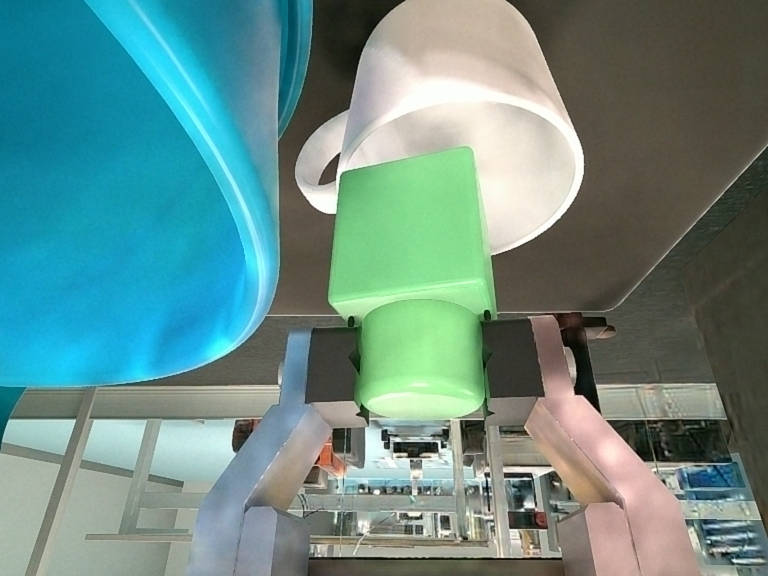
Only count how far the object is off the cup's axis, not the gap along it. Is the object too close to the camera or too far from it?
Too close
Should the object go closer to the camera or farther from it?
Farther
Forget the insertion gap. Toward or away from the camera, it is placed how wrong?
Too much toward the camera
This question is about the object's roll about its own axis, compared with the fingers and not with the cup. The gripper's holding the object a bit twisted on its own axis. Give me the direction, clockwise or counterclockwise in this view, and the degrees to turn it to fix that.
Clockwise, 10°
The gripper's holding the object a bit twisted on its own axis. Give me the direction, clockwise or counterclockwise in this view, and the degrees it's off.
Counterclockwise, 10°
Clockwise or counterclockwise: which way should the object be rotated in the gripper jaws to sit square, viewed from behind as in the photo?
Clockwise
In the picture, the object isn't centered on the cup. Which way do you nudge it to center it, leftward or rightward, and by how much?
Rightward, 9 mm
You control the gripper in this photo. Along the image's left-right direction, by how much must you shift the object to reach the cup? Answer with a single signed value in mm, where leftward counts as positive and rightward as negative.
-9 mm
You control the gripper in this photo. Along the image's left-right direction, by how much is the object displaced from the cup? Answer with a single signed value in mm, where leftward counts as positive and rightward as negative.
+9 mm
